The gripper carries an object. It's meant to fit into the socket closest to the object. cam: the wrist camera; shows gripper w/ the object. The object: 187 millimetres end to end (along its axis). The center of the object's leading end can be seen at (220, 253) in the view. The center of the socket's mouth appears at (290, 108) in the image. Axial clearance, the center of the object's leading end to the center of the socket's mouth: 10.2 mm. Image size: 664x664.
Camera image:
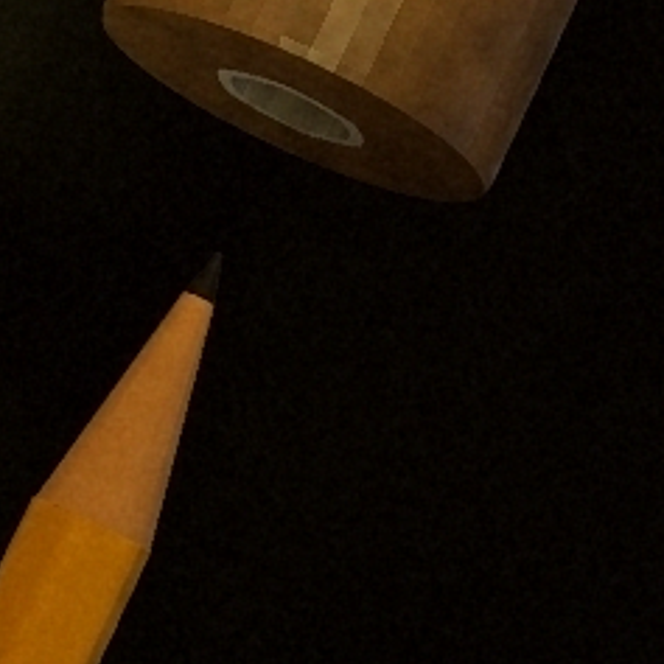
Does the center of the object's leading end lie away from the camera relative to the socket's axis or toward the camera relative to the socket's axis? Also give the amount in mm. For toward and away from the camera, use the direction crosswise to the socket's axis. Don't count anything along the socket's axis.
toward, 4 mm

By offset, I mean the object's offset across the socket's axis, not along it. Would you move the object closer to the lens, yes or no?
No

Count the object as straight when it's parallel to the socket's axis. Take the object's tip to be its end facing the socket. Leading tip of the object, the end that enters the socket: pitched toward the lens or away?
Away
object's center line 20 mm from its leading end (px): (68, 574)
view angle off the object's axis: 77.8 degrees
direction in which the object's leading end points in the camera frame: [0.43, -0.89, 0.16]
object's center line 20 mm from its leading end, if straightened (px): (68, 572)
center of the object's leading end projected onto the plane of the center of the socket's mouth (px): (295, 94)
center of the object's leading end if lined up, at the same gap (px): (217, 261)
